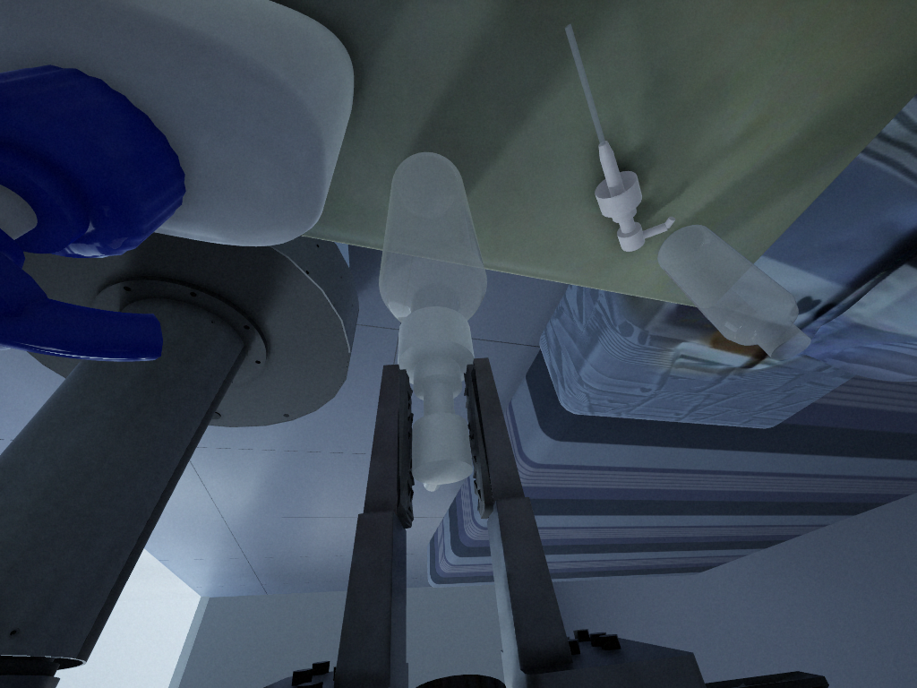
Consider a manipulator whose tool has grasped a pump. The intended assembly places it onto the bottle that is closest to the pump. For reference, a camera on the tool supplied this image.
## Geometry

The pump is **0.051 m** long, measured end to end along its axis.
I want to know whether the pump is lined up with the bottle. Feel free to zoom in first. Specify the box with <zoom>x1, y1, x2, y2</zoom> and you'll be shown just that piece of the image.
<zoom>240, 170, 560, 490</zoom>
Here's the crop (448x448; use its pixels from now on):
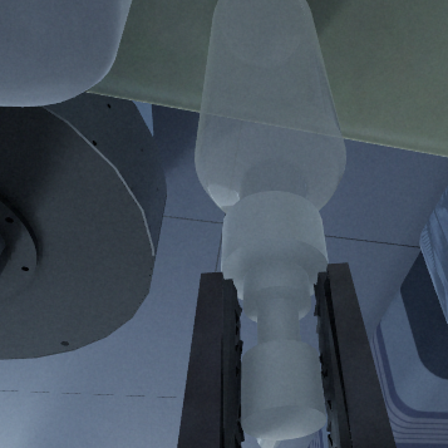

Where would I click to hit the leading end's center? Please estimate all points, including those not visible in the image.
(272, 226)

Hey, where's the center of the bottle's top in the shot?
(273, 190)

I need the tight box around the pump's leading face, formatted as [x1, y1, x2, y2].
[222, 190, 321, 257]

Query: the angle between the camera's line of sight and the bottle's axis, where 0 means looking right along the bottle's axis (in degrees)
38.6°

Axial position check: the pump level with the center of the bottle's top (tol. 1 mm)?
no

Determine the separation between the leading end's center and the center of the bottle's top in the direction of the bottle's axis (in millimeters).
18.4 mm

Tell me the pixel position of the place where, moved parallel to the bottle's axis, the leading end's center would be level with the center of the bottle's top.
(270, 181)

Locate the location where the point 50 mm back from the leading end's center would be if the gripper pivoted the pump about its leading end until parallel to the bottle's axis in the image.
(283, 415)

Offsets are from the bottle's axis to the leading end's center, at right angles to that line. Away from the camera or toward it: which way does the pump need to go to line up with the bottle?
away

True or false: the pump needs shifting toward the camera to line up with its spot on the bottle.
False

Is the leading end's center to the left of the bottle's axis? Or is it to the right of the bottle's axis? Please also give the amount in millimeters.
left, 0.6 mm

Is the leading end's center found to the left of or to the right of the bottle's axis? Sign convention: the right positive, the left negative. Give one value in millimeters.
-0.6

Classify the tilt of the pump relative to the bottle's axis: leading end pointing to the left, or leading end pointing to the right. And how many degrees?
right, 0.4°

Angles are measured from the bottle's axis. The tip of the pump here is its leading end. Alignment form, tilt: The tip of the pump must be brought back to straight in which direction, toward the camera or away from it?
The tip must be brought back 5.1° away from the camera.

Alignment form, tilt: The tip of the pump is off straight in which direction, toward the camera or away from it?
The tip is off straight by 5.1° toward the camera.
